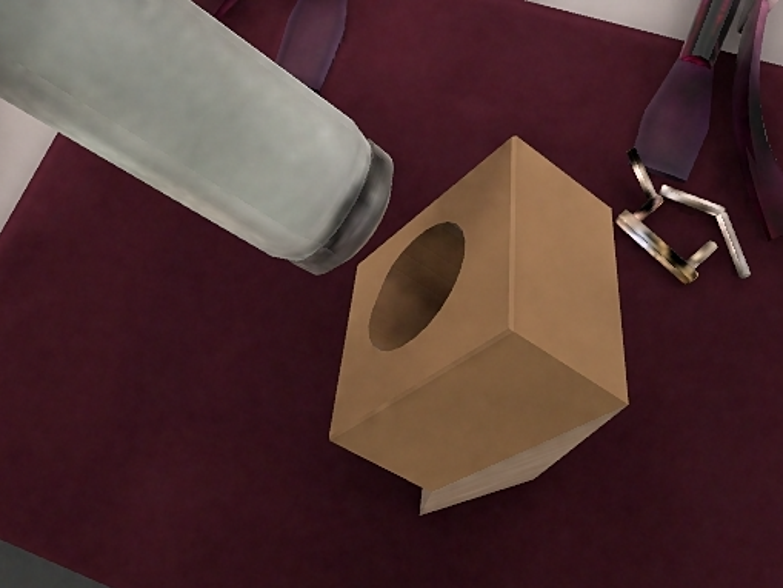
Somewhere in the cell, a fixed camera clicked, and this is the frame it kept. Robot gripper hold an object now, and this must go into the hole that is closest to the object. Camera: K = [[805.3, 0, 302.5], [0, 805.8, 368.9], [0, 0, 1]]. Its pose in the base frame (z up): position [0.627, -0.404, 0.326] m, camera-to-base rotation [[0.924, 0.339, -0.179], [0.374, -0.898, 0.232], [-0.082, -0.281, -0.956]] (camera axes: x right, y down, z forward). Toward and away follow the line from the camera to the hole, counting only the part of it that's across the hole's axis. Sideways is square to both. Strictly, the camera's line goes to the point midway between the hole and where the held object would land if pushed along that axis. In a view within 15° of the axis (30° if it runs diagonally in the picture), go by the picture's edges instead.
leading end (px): (359,221)
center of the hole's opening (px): (413,286)
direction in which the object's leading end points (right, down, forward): [0.81, 0.44, 0.38]
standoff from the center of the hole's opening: 16.1 mm
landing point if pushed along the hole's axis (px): (432,268)

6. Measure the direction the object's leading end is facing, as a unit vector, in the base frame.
[0.83, -0.01, -0.56]

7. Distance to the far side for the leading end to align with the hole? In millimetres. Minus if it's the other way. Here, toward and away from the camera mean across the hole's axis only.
2.2

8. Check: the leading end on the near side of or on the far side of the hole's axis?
near side

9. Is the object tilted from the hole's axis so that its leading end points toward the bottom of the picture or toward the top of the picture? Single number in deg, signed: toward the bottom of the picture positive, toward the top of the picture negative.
0.5

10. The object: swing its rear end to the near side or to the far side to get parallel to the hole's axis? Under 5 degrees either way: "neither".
neither

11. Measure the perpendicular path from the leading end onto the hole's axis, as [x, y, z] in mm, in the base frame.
[-2.1, -3.0, -3.2]

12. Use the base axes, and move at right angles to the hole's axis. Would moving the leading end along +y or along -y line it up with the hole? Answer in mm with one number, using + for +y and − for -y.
-3.0

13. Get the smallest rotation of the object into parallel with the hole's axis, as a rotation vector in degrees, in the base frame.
[0, 0, 0]
